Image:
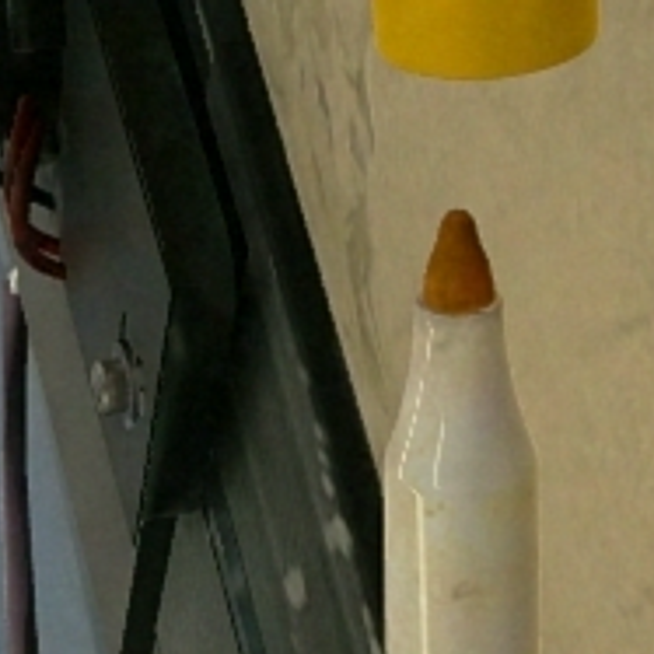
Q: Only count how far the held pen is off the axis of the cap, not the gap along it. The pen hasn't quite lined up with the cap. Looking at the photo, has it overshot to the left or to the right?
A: It has overshot to the left.

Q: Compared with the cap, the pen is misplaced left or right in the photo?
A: Left

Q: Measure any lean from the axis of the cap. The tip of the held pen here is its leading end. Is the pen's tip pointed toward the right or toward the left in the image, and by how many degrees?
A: Toward the right, 3°

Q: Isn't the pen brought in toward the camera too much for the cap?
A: Yes

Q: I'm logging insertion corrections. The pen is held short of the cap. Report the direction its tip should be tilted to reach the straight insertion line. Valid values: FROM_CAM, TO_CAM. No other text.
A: TO_CAM

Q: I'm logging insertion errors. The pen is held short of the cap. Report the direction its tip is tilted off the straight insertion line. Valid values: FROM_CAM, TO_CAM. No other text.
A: FROM_CAM
